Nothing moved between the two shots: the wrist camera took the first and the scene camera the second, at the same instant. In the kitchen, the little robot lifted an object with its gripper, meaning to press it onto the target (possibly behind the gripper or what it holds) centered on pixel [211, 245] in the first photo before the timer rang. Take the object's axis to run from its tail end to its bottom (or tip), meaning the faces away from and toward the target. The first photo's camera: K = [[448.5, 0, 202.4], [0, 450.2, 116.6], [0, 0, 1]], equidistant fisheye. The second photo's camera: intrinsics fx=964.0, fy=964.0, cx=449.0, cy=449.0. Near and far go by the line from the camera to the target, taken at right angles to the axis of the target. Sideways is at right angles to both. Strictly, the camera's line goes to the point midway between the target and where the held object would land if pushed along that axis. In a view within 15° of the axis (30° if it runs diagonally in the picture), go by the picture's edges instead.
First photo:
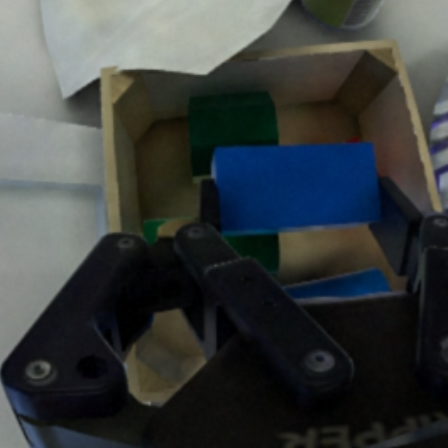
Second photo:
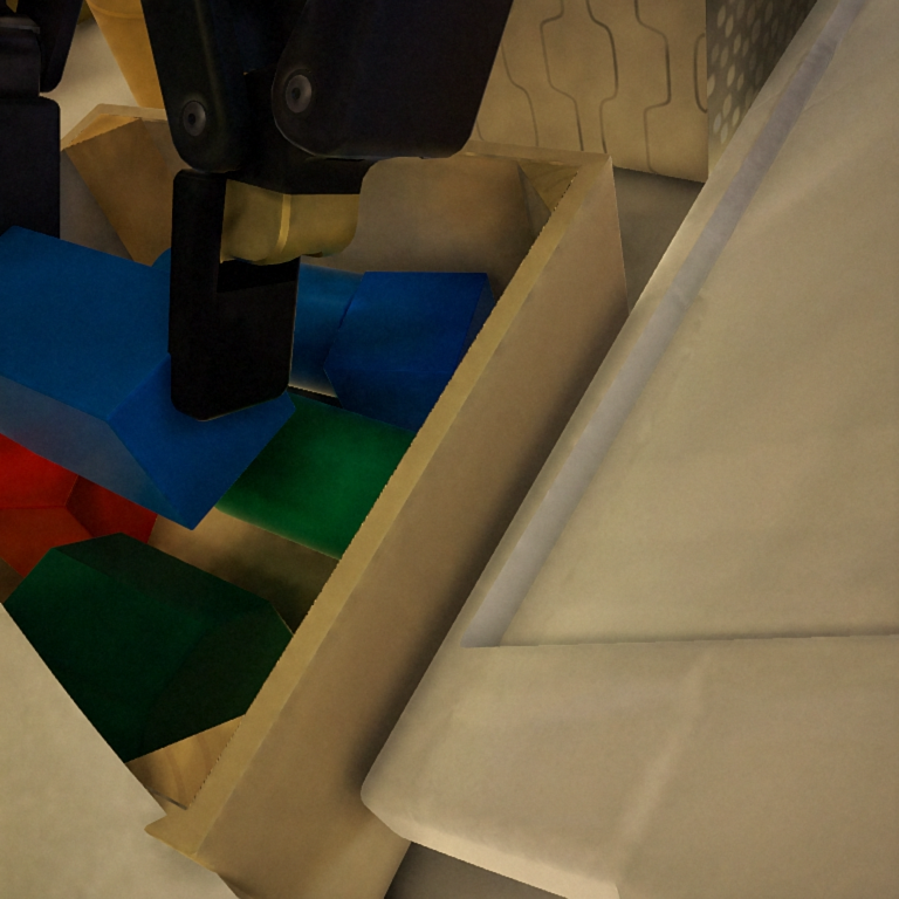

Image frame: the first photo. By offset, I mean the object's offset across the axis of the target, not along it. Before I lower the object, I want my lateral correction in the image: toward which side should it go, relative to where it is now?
The left.
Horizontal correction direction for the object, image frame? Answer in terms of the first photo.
left
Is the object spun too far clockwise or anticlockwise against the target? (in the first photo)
clockwise
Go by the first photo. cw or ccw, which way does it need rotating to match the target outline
ccw
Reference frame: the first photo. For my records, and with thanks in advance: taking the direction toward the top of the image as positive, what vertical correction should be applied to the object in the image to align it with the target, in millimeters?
-18 mm
